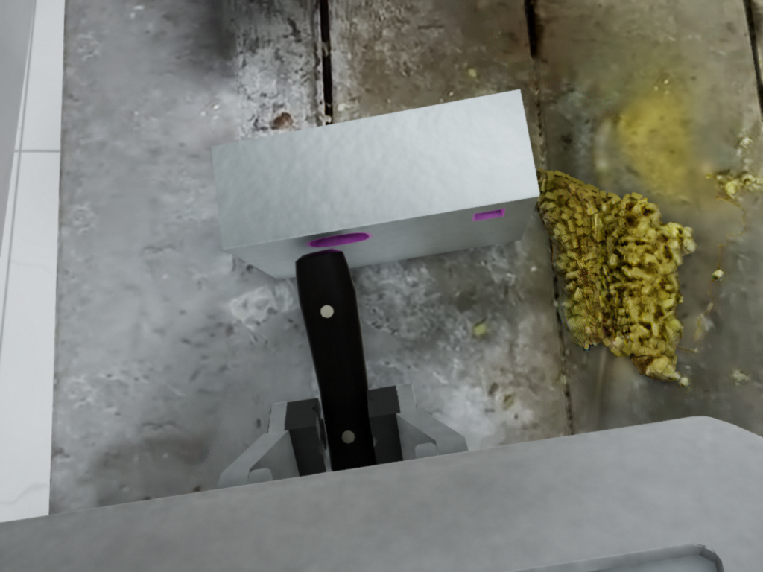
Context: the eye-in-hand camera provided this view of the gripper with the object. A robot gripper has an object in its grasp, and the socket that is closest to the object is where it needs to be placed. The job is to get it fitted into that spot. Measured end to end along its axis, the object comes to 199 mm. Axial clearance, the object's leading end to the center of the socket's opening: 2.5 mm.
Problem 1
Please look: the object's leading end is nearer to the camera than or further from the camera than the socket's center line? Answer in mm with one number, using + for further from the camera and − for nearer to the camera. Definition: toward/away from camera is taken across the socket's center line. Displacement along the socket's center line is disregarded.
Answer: 0.3
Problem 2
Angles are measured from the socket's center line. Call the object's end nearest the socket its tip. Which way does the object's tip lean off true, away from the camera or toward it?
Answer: Toward
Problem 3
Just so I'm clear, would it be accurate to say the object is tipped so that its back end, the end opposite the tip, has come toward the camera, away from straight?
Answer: No
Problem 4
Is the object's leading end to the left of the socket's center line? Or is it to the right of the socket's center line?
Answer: Left
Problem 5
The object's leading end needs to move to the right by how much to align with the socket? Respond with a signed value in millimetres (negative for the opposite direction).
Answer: 6.4
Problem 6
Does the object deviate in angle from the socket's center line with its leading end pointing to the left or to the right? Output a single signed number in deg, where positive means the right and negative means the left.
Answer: -1
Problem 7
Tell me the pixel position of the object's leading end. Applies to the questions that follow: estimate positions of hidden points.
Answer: [320, 250]
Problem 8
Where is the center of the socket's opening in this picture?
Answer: [339, 240]
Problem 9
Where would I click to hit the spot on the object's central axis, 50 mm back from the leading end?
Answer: [343, 403]
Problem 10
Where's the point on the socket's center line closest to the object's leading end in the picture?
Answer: [340, 247]
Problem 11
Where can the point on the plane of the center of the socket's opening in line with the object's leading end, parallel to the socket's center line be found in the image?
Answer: [319, 243]
